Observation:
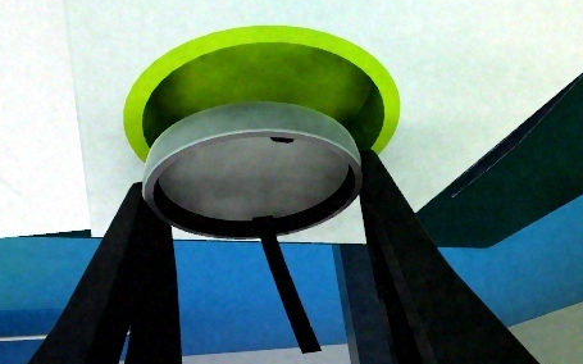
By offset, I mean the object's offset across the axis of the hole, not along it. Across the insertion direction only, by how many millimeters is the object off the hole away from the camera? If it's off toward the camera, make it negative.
+5 mm
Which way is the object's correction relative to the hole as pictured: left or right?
Right
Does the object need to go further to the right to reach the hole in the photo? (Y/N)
Y
